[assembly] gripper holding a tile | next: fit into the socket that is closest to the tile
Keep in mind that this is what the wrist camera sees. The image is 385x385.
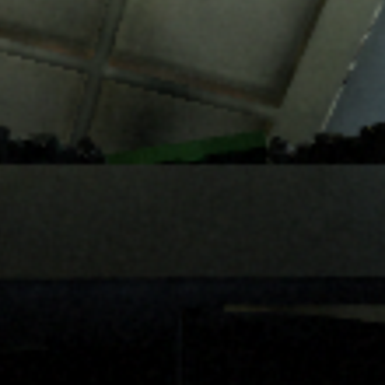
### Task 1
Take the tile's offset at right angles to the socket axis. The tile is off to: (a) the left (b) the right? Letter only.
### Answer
b

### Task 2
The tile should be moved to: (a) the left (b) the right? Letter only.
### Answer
a

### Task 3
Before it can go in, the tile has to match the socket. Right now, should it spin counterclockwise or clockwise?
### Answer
clockwise

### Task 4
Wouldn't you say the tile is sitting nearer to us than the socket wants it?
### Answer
Yes
